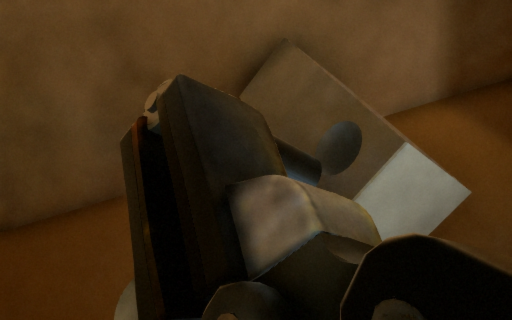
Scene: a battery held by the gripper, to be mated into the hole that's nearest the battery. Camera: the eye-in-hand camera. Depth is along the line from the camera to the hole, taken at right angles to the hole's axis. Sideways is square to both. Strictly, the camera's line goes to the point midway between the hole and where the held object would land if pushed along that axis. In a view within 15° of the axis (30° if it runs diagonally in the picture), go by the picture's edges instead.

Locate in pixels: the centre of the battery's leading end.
[306, 177]

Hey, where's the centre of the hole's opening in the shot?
[337, 147]

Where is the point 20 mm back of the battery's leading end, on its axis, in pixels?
[246, 147]

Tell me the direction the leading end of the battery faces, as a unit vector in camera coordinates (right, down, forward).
[0.71, 0.34, 0.62]

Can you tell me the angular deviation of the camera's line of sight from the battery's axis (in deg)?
45

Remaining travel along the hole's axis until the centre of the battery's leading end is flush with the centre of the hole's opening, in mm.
6.7 mm

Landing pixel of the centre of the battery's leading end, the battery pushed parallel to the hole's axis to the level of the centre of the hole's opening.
[323, 186]

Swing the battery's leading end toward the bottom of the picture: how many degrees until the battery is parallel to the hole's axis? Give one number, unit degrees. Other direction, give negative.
1

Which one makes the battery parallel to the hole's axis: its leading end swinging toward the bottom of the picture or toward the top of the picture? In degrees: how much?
1 degree down

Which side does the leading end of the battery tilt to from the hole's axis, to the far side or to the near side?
Far side

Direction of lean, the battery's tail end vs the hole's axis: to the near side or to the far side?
Near side
